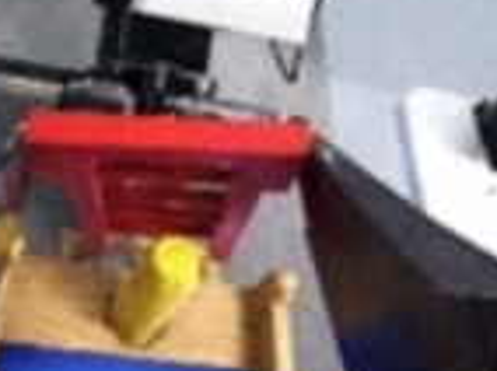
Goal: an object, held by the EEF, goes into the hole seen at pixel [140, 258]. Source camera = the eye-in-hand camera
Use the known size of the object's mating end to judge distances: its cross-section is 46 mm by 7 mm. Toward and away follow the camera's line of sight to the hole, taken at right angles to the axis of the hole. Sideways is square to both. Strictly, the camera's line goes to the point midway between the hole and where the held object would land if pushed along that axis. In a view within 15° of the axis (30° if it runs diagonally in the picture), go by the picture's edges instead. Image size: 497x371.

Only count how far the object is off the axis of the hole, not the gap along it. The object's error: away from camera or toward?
Toward the camera.
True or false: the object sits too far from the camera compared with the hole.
False
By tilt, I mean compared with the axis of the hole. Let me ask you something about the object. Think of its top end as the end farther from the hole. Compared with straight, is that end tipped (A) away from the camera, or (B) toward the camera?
B
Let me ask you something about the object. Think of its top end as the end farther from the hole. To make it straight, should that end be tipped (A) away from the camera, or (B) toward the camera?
A
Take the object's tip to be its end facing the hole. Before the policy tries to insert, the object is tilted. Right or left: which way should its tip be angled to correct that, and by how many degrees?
Left, 7 degrees
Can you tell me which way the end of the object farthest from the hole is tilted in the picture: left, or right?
Left
